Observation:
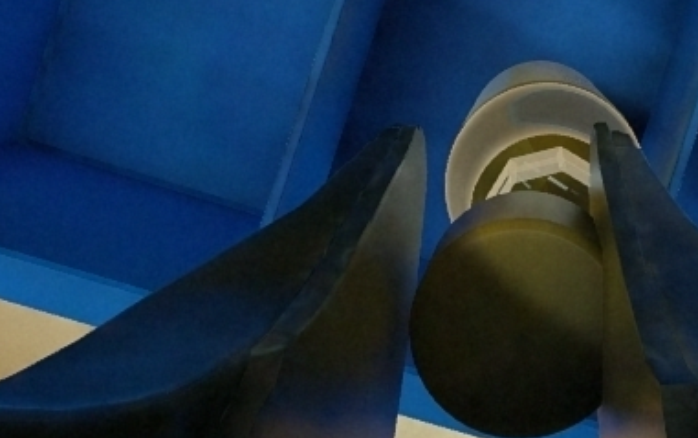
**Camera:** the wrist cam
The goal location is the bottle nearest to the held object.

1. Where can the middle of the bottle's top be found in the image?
(552, 235)

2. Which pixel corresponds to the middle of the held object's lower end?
(525, 287)

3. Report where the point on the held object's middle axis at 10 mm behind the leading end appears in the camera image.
(523, 309)

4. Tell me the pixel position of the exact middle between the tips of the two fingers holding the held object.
(525, 119)

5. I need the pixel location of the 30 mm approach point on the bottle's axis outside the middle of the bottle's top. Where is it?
(559, 293)

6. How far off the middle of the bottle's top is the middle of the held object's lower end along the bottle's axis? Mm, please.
Can't tell exactly when looking along the axis: roughly 0 to 6 mm. A side view would help.

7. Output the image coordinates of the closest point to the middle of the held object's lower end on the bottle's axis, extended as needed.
(553, 240)

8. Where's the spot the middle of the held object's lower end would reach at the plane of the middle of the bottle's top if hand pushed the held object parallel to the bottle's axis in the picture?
(525, 281)

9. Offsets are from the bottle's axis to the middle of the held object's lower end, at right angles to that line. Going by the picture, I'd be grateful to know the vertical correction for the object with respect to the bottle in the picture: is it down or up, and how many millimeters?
Up, 7 mm
